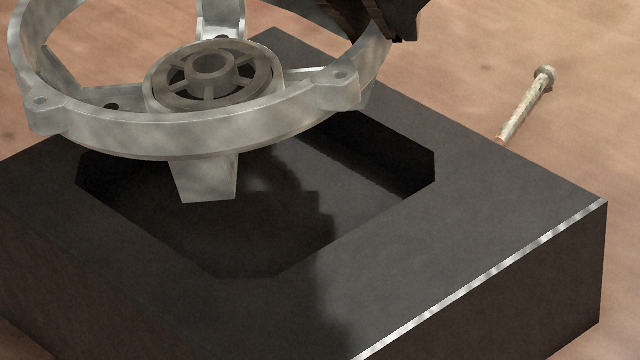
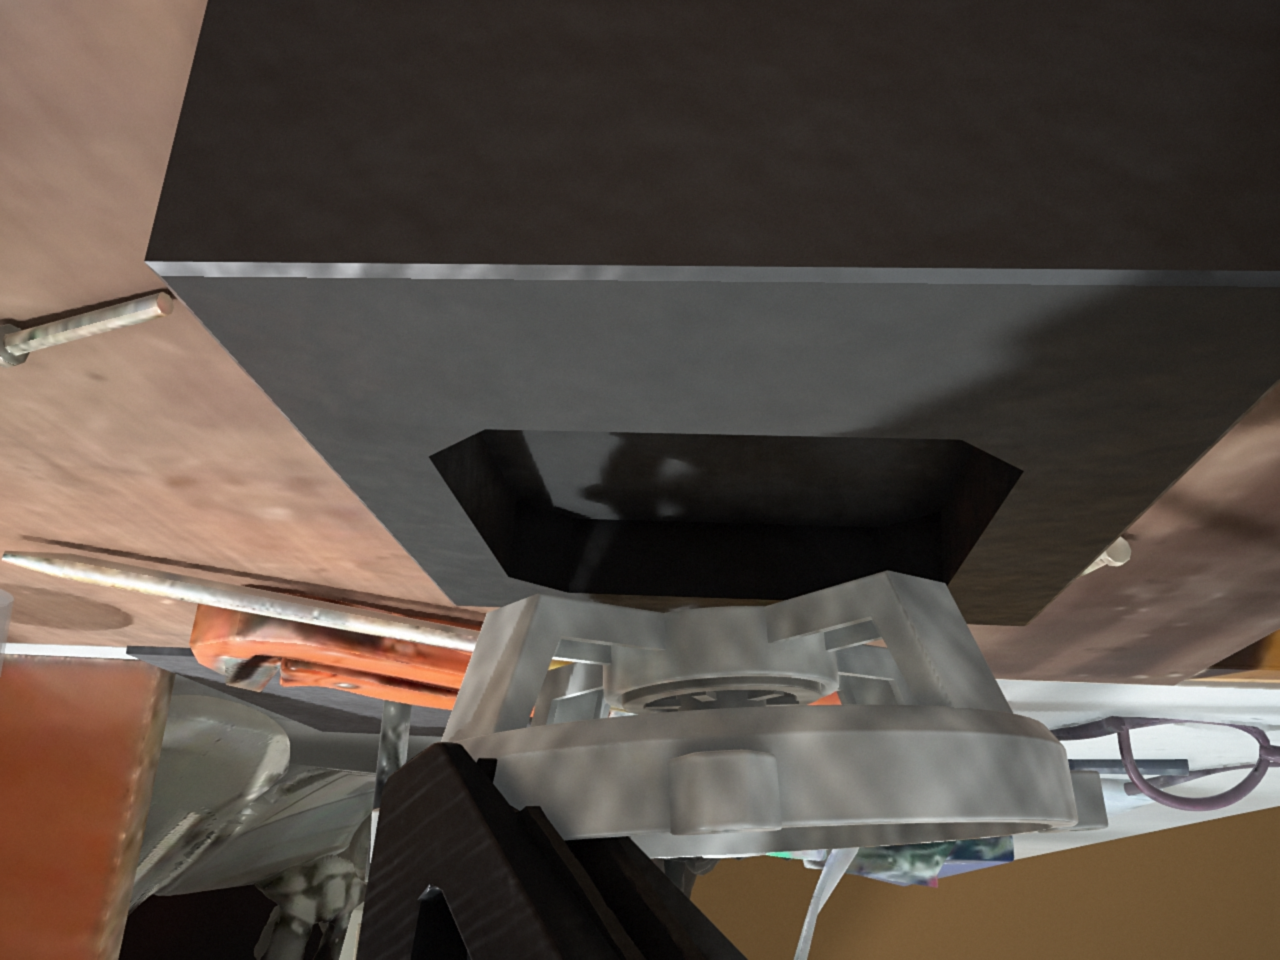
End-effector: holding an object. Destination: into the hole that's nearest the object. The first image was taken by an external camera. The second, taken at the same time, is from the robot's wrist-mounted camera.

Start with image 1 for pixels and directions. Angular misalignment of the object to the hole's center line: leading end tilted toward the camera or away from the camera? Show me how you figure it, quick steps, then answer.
If it were straight, the object would be seen about 57° from end-on
It's seen about 55° from end-on
Its rear end leans 57 - 55 = 2° toward the camera, so its leading end points away from the camera
Final answer: Away

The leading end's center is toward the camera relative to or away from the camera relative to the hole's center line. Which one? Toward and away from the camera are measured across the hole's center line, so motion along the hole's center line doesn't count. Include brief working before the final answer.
Image 1: leading end at [217, 107], hole at [255, 167]
Image 2: leading end at [716, 633], hole at [720, 533]
Let g be the gap along the axis, d the offset away from image 1's camera, and s the offset to the right in image 1
s ≈ -8.1 mm
In image 1 it looks 14.7 mm out along the axis: 0.82 g + 0.57 d + 0.01 s = 14.7
In image 2 it looks -0.1 mm across the axis (right is positive): -0.62 d - 0.79 s = -0.1
Solving: g = 10.7 mm, d = 10.5 mm
Final answer: Away

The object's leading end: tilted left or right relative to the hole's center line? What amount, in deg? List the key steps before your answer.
Leading end at [217, 107]
20 mm back along its center line: [204, 37]
If it were straight, that would be at [212, 34]
The difference has a component of 7.6 px left
At about 4.35 px/mm, that's 7.6 / 4.35 = 1.7 mm
Its rear end leans asin(1.7 / 20) = 5° that way, so its leading end points right
Final answer: Right, 5 degrees

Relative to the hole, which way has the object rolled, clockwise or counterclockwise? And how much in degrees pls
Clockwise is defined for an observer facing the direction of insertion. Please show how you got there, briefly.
Across its leading end, its midline runs from [122, 168] to [305, 50]
Matched to the hole, that would run from [121, 168] to [306, 50]
So it's rolled about 1° counterclockwise
Final answer: Counterclockwise, 1 degree
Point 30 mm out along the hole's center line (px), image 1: [248, 58]
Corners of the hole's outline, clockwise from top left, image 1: [52, 169], [266, 60], [460, 166], [242, 295]
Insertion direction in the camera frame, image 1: [0.03, 0.82, 0.57]
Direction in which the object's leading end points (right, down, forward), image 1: [0.11, 0.78, 0.62]
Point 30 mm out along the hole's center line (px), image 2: [713, 758]
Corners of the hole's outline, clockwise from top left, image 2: [408, 427], [1043, 441], [934, 605], [517, 591]
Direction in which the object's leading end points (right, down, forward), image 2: [-0.04, -0.94, 0.34]
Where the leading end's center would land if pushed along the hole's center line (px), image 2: [719, 561]
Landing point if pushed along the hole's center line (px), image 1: [219, 145]

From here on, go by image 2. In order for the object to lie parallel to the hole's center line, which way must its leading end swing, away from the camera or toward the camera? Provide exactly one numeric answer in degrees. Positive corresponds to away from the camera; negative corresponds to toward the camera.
1

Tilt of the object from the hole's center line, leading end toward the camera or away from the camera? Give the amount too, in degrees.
Toward, 1 degree
